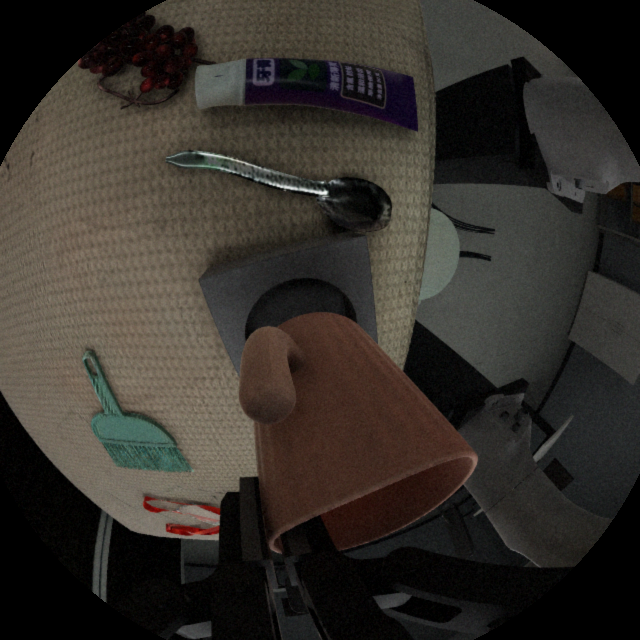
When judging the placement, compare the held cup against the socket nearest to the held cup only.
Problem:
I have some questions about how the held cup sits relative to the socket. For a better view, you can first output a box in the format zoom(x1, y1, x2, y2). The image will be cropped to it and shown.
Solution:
zoom(110, 130, 490, 510)
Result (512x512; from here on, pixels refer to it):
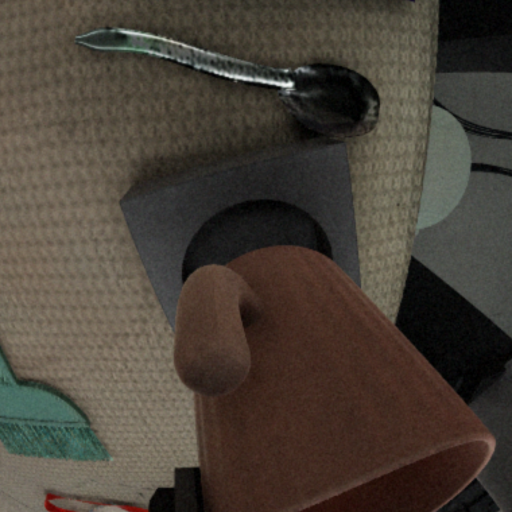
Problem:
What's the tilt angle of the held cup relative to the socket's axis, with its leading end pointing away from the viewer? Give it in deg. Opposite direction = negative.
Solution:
-1
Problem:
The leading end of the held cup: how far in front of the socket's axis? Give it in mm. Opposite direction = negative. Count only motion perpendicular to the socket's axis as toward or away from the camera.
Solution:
-10.6
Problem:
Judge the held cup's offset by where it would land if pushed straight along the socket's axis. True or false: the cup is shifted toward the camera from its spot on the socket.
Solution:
False
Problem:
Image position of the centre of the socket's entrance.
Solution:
(260, 275)
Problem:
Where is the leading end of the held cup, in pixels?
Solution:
(274, 319)
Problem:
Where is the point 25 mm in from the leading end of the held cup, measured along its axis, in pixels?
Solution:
(290, 356)
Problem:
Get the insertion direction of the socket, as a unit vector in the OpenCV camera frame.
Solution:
[-0.24, -0.42, 0.88]
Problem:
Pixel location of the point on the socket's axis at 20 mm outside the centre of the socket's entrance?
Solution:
(268, 296)
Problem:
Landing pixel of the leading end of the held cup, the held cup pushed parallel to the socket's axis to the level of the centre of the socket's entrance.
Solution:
(264, 292)
